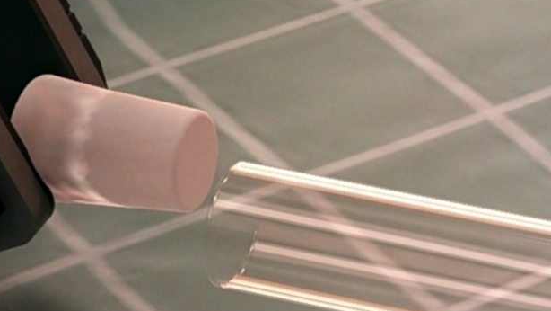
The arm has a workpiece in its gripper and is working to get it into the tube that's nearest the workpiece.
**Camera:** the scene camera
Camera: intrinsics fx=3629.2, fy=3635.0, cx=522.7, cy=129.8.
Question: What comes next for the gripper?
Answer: Tilt the workpiece's back end 2° up in the image, pivoting on its leading end. Shift the workpiece 0.82 cm down in the image and 0.10 cm farther from the camera. Then push it straight in.
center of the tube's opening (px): (230, 223)
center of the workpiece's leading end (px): (197, 162)
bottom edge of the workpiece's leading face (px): (188, 213)
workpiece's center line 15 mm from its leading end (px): (109, 148)
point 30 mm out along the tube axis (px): (56, 188)
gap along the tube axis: 0.70 cm
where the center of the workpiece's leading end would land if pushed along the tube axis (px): (238, 170)
